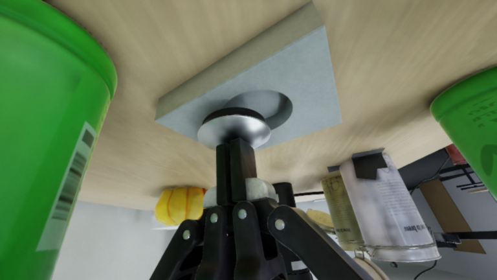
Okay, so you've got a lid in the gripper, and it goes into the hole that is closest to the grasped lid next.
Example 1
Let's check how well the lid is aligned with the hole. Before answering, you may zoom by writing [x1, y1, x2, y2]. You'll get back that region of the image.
[120, 0, 360, 240]
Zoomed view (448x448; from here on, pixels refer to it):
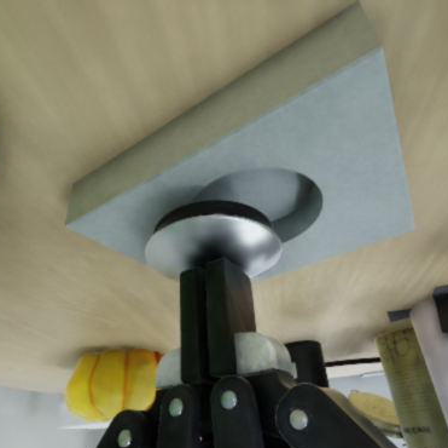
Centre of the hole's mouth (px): [255, 216]
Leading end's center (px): [214, 238]
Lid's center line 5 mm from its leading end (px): [214, 249]
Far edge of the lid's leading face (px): [220, 265]
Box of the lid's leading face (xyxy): [153, 199, 273, 266]
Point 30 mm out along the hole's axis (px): [265, 283]
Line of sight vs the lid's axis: 57°
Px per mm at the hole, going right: 2.5
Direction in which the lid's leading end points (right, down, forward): [-0.08, -0.87, 0.48]
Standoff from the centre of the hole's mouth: 9.5 mm
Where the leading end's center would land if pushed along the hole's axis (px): [212, 218]
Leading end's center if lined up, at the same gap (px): [258, 235]
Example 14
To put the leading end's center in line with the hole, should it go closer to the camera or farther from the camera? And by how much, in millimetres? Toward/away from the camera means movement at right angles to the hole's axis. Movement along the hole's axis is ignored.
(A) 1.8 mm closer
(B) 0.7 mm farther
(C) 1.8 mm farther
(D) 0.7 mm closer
C
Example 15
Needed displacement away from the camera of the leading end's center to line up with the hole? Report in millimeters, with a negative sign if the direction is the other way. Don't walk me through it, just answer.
1.8
